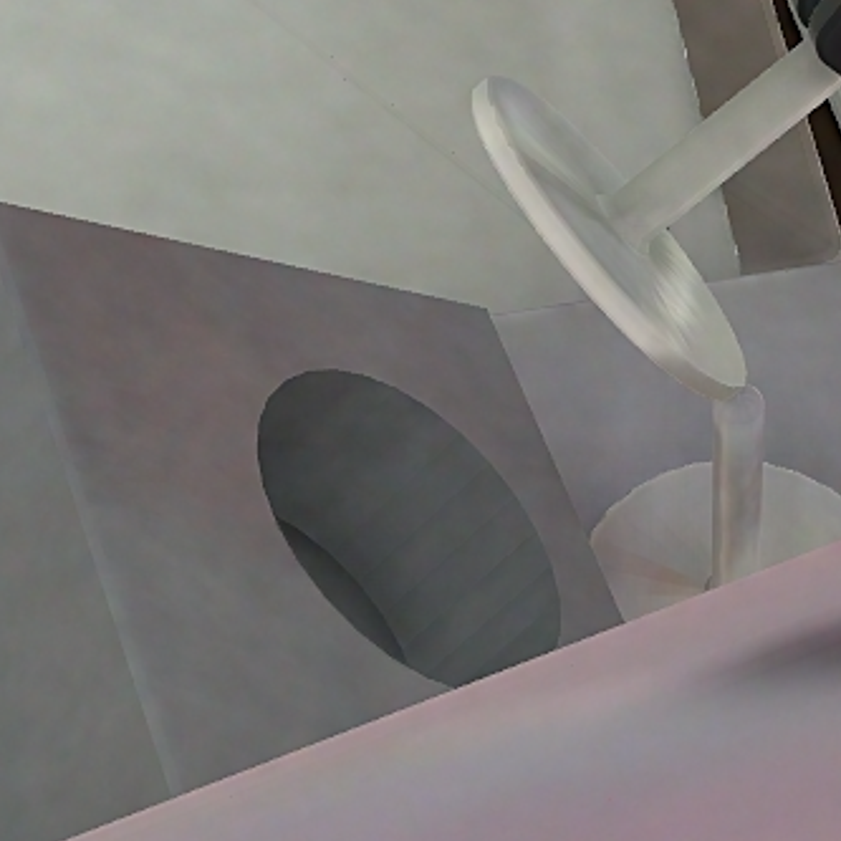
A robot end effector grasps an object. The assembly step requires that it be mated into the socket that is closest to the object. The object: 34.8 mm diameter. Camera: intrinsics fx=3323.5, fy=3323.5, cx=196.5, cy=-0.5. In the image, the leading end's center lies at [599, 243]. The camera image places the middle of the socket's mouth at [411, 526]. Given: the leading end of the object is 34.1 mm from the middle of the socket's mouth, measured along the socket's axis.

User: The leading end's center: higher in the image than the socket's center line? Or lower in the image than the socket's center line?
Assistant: higher
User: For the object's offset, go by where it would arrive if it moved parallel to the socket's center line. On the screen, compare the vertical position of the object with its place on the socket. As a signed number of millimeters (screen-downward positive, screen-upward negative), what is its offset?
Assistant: -7 mm
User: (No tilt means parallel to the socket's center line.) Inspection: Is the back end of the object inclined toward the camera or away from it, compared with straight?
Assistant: The back end is inclined 16.0° away from the camera.
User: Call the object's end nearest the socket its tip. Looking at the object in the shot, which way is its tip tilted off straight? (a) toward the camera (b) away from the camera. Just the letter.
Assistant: a
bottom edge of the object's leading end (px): [727, 400]
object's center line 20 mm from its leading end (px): [776, 100]
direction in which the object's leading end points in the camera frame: [-0.73, 0.63, 0.25]
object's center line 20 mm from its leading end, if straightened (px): [751, 100]
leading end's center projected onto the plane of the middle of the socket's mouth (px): [361, 466]
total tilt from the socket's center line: 16.5°
